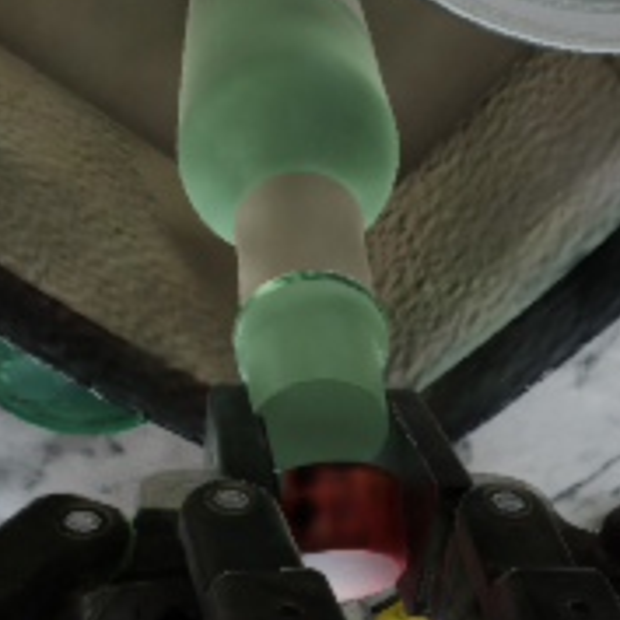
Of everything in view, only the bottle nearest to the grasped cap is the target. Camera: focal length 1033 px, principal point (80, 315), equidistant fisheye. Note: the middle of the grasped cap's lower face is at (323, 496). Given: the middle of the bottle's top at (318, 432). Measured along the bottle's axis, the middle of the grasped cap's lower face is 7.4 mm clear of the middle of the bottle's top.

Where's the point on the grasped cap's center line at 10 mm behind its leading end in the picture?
(329, 557)
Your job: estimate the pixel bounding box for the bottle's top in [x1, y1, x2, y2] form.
[248, 379, 389, 481]
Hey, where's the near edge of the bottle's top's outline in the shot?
(314, 379)
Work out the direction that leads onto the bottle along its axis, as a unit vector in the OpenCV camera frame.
[0.12, -0.61, 0.78]
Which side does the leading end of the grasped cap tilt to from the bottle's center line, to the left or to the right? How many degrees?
2 degrees left
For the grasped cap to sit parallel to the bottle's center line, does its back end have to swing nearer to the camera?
Yes
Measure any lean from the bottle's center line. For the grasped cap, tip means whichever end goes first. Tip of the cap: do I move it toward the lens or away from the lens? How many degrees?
Away from the lens, 16°
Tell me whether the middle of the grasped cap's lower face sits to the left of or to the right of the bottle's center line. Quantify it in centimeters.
0.00 cm
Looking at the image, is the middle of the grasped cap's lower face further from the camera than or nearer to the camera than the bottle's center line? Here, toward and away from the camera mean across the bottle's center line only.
Further
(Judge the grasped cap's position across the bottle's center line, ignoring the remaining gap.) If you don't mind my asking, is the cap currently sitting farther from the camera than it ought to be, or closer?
farther
